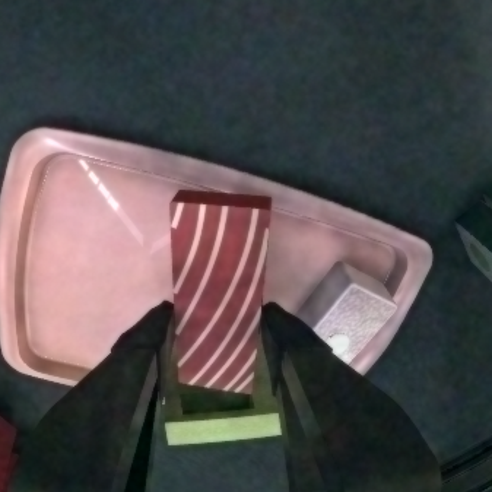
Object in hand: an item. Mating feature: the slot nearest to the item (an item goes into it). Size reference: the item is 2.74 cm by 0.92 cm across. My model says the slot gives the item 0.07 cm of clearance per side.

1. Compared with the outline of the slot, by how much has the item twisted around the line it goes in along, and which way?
Clockwise, 16°.
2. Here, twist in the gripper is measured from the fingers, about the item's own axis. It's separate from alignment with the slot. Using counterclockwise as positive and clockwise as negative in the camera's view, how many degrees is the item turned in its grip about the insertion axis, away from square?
-11°
